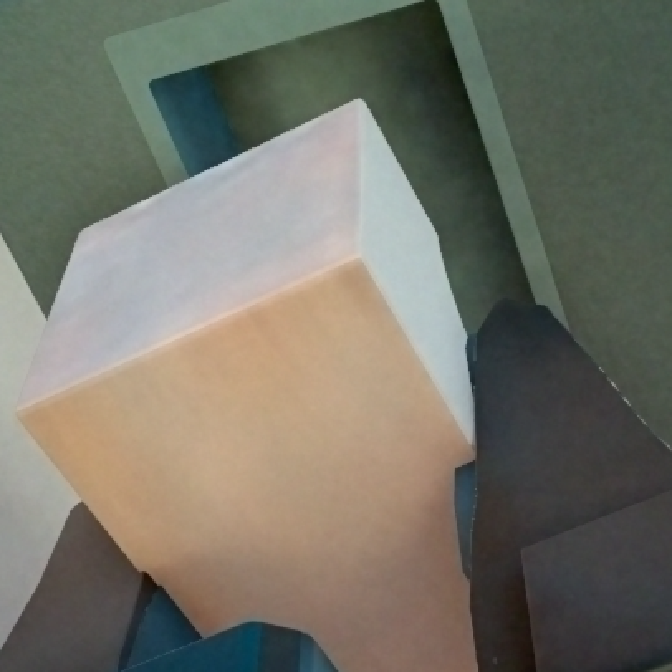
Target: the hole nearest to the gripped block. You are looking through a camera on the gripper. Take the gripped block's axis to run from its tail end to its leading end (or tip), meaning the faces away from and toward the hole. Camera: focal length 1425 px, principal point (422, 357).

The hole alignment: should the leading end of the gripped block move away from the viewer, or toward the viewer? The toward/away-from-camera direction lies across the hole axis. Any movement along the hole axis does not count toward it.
Toward

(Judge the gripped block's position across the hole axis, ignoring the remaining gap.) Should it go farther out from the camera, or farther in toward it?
Farther in toward the camera, 2.7 mm.

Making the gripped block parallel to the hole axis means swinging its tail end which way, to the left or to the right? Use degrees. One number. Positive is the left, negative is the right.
6.3

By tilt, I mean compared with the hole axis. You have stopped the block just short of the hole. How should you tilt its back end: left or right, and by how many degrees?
Left, 6.3°

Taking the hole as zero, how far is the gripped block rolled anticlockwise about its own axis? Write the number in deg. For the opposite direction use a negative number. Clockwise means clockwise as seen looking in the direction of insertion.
8.0

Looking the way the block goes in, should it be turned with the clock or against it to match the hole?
With it

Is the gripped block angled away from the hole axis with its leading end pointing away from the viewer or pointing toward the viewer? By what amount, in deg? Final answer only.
1.5° away

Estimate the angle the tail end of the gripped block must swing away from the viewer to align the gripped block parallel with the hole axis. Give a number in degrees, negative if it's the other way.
1.5

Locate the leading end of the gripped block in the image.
(371, 411)

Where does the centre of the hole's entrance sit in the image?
(389, 304)

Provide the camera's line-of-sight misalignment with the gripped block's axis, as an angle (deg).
34.6

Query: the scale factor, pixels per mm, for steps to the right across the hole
9.3

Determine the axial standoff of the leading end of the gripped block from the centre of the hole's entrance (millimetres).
16.2

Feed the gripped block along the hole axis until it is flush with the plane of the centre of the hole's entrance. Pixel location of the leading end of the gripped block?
(387, 326)
